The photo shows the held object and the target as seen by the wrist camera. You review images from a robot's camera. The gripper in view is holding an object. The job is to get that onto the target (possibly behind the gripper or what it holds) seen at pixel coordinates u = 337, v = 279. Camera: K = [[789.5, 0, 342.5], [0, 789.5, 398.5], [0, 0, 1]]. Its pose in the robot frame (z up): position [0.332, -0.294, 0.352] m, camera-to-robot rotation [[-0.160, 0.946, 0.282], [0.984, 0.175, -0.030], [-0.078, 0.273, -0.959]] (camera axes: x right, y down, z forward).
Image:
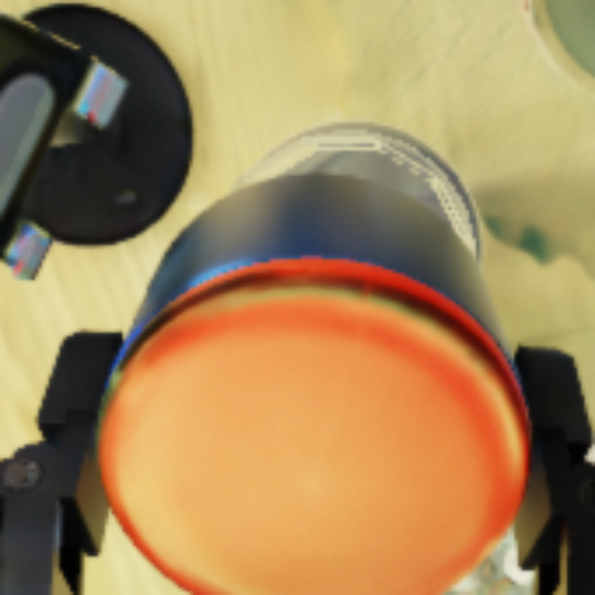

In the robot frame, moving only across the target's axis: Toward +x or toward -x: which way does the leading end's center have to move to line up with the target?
-x

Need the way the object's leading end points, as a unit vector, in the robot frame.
[-0.24, -0.12, -0.96]

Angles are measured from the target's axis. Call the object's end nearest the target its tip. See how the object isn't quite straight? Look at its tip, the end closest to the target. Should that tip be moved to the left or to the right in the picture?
Right

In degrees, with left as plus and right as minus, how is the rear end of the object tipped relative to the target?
-4.7°

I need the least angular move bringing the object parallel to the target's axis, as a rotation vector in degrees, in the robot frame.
[7, -14, 0]

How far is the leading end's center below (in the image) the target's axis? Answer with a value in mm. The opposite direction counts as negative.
9.1

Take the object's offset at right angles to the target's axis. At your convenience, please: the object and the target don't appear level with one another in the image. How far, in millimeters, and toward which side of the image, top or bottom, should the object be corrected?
Toward the top, 9.1 mm

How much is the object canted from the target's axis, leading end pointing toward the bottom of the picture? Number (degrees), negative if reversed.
-15.0

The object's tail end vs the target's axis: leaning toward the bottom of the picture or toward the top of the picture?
down
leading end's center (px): (320, 344)
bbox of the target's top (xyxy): [203, 136, 475, 410]
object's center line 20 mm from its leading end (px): (317, 401)
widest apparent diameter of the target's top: 277 px
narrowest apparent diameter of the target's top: 269 px
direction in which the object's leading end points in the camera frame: [-0.01, -0.51, 0.86]
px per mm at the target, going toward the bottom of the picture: 4.9
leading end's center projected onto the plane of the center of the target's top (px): (330, 323)
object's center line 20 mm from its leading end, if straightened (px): (306, 370)
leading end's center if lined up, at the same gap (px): (327, 294)
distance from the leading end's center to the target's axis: 9.2 mm
